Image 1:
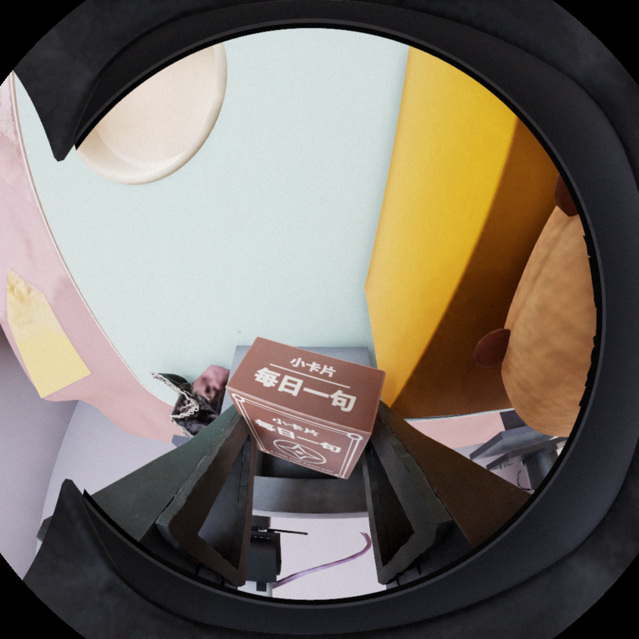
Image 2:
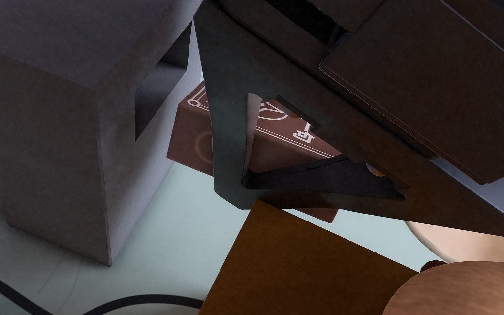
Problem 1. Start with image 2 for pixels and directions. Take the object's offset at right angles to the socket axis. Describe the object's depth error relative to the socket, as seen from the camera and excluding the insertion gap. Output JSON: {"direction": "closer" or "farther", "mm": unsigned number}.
{"direction": "closer", "mm": 5.0}

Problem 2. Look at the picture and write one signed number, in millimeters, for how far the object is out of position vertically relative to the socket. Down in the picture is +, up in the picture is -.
+5.4 mm

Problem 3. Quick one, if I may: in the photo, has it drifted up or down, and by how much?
Down, 5.4 mm
